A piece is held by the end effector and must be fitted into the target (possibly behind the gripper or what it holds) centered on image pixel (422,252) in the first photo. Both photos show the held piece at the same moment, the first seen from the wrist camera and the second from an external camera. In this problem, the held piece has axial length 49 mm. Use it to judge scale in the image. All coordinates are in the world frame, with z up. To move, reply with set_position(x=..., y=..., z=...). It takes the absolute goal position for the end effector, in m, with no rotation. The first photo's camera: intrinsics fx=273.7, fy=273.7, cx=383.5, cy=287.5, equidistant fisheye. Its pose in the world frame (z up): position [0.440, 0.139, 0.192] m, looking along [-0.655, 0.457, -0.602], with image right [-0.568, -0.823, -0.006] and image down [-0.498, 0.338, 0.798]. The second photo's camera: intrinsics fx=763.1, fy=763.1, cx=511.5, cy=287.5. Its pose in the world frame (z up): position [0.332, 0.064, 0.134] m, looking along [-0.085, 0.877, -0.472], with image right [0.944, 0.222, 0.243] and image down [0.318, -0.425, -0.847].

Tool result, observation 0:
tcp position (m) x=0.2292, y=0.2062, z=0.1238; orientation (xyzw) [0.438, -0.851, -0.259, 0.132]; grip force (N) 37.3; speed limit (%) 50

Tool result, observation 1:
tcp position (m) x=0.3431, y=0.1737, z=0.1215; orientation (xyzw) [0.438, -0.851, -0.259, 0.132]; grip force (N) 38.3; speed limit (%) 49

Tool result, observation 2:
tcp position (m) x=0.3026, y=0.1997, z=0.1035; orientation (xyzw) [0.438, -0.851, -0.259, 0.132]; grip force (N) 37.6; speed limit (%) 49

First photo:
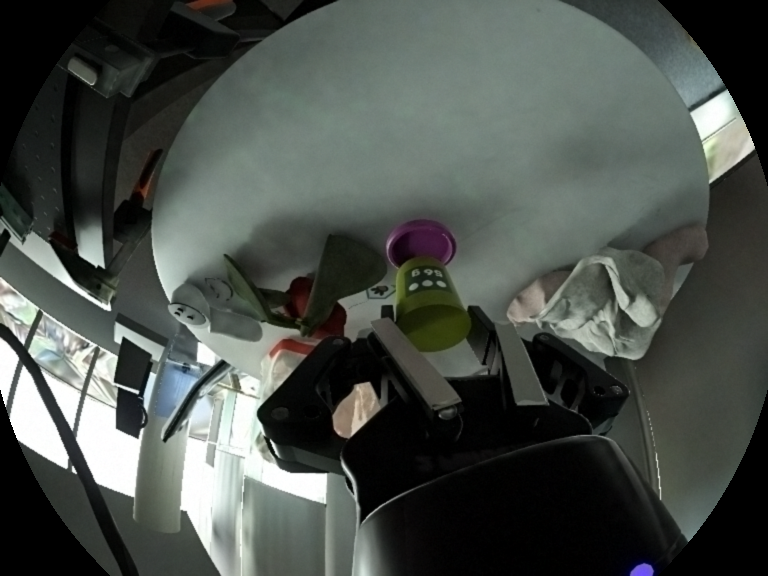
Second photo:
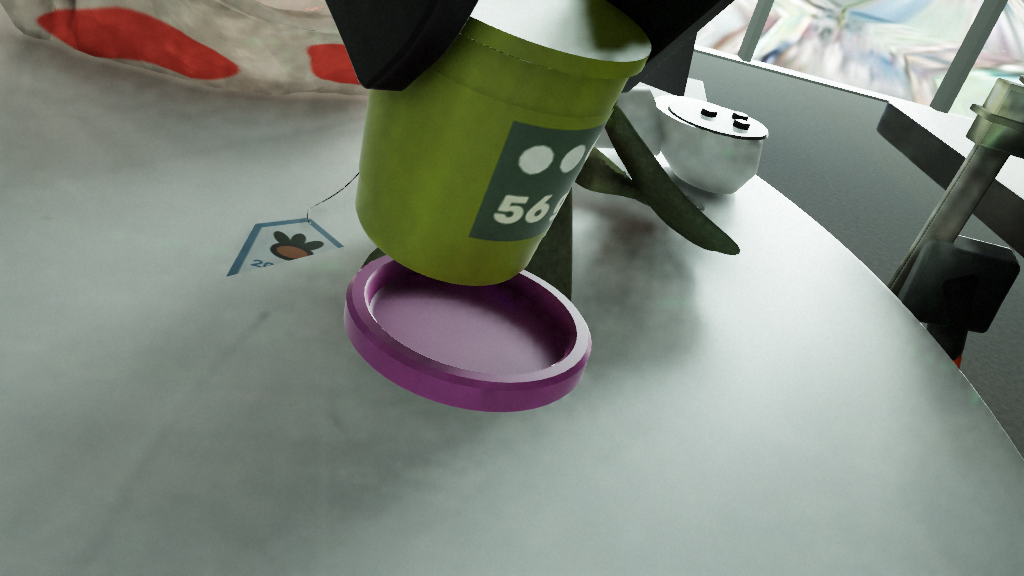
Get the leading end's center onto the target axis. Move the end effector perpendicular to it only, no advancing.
set_position(x=0.3135, y=0.1928, z=0.1035)
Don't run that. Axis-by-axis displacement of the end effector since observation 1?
x=-0.0405, y=0.0260, z=-0.0180
